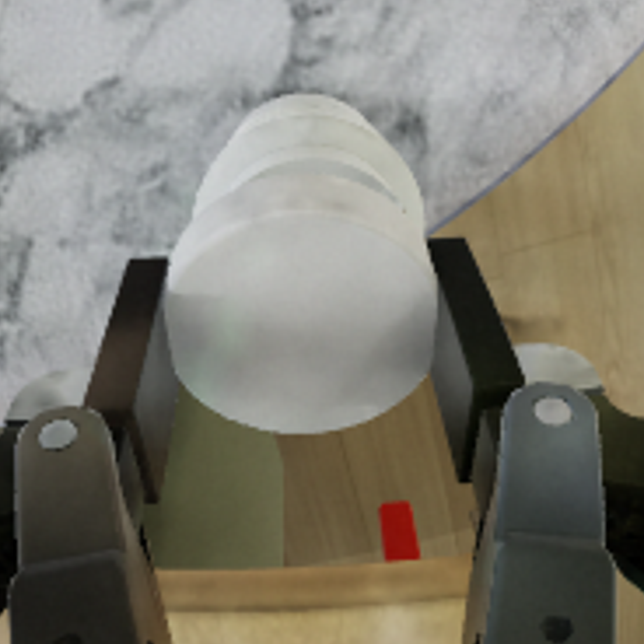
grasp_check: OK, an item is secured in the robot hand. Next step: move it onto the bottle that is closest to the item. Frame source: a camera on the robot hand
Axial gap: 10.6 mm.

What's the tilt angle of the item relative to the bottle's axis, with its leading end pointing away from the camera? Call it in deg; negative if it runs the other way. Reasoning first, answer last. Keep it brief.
If it were straight, the item would be seen about 21° from end-on
It's seen about 36° from end-on
Its back end leans 36 - 21 = 15° away from the camera, so its leading end points toward the camera
Answer: -15

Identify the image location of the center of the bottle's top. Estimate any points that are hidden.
(312,264)

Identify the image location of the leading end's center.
(301,292)

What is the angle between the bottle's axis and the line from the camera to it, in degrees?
18 degrees

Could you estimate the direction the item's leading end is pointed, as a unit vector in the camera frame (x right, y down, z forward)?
[0.02, -0.52, 0.86]

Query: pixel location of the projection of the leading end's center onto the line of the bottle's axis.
(313,283)

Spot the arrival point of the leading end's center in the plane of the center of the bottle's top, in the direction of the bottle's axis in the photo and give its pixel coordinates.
(300,272)

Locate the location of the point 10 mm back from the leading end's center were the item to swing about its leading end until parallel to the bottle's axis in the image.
(301,314)

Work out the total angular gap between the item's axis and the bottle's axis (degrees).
15 degrees
